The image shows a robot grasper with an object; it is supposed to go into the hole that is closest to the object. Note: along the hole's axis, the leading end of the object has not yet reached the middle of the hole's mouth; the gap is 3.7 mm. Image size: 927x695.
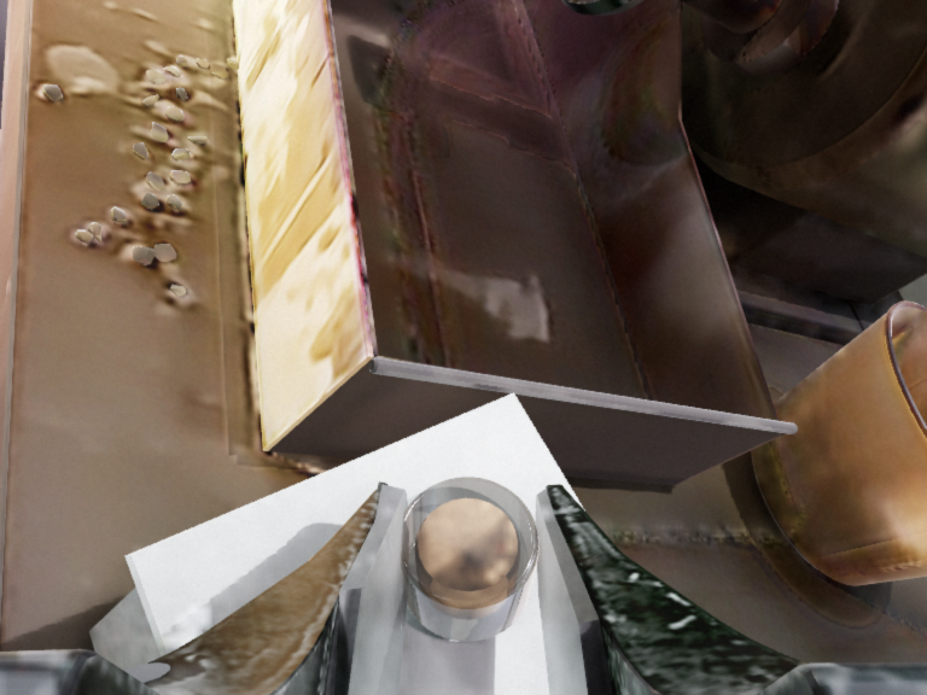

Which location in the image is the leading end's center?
[467, 576]
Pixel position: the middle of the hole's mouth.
[454, 560]
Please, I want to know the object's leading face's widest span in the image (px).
132
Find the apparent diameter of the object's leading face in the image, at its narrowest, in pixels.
125
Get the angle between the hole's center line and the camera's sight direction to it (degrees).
19.1
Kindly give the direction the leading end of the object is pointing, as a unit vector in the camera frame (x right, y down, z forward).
[-0.01, 0.62, 0.78]
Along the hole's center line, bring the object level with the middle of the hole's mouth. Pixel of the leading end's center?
[463, 581]
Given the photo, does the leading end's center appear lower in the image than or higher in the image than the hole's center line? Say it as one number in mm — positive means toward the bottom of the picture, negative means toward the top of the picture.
4.0
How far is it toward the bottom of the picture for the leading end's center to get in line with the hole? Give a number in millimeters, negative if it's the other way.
-4.0
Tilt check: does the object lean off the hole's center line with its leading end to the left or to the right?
Right
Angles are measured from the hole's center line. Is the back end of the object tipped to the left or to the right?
left
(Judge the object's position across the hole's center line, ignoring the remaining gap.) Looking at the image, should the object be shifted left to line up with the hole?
Yes
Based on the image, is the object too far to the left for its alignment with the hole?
No
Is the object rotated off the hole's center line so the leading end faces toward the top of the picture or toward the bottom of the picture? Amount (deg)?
8.0° down
